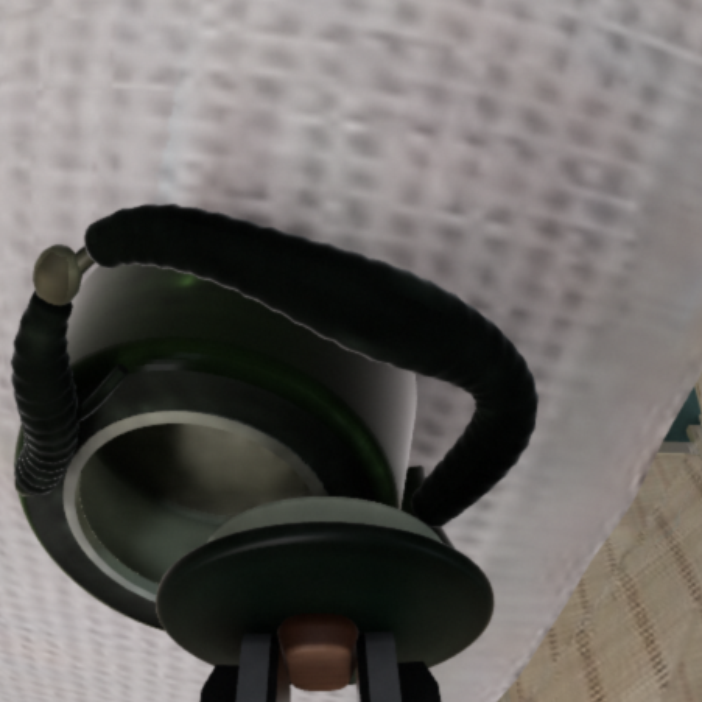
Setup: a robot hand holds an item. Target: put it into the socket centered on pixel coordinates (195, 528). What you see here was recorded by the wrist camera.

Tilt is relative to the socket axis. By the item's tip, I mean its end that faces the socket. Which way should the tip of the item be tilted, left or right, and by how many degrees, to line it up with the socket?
Right, 4 degrees

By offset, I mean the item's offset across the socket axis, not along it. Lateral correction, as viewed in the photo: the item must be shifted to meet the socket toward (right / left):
Left

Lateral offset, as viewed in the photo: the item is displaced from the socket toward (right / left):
Right

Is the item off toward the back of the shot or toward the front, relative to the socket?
Toward the front

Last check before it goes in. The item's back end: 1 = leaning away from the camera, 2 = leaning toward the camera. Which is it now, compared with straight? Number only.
1

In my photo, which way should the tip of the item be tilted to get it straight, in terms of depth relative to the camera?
Away from the camera

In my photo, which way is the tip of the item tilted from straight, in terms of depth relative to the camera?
Toward the camera
